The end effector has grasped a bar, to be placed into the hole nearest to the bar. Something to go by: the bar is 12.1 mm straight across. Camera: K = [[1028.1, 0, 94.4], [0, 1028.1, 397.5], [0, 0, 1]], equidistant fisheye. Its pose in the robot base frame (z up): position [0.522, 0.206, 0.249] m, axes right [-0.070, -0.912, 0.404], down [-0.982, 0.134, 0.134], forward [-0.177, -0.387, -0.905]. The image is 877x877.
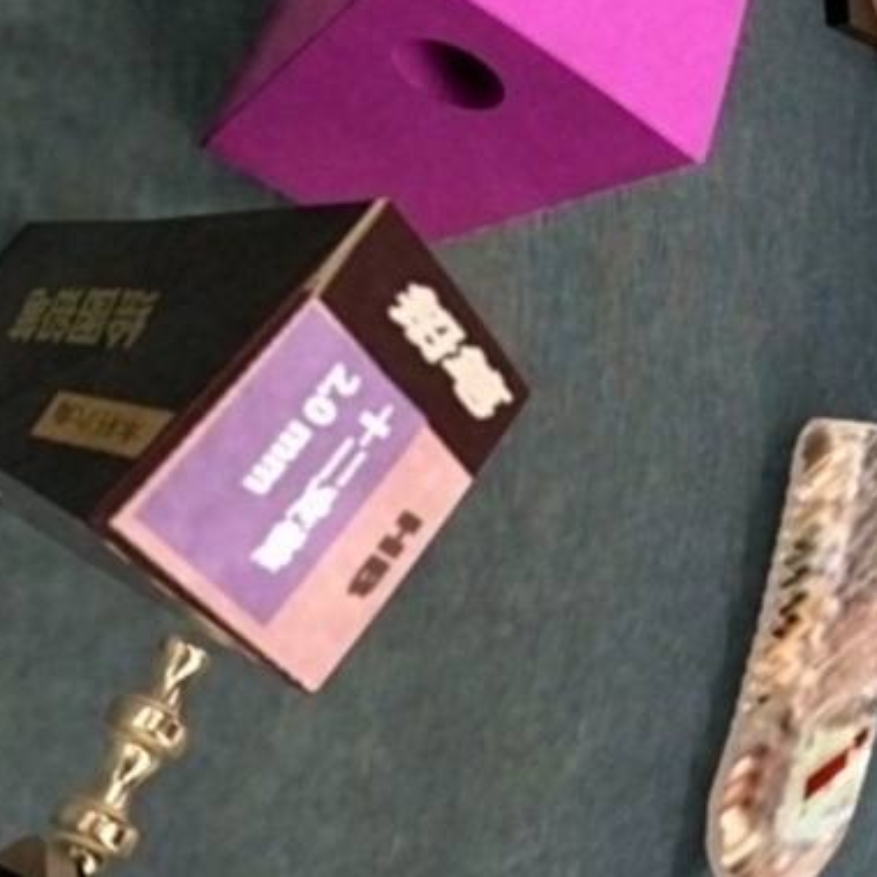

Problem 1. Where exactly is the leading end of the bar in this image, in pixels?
(188,642)
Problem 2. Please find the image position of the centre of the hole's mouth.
(447,75)
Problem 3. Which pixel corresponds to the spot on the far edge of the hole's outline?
(437,99)
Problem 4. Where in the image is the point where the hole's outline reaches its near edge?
(459,47)
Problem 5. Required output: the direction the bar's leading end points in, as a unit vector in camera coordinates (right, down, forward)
[0.46, -0.78, 0.43]
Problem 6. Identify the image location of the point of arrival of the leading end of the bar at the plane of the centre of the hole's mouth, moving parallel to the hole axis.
(440,93)
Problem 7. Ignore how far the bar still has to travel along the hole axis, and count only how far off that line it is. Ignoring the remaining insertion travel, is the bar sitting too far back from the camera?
Yes.
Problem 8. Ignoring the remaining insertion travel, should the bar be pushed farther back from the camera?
No.
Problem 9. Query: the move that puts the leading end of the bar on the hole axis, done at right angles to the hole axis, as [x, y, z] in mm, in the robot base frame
[2.1, 3.2, 5.5]
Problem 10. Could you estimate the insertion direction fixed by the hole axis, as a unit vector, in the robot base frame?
[0.84, -0.55, 0.00]
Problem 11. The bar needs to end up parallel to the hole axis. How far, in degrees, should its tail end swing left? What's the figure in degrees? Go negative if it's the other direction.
0.0
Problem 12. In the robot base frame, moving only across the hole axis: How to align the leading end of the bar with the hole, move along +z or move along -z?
+z
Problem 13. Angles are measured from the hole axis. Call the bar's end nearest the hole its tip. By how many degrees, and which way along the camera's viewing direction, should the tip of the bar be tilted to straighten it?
22.3° toward the camera
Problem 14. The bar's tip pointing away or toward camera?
away
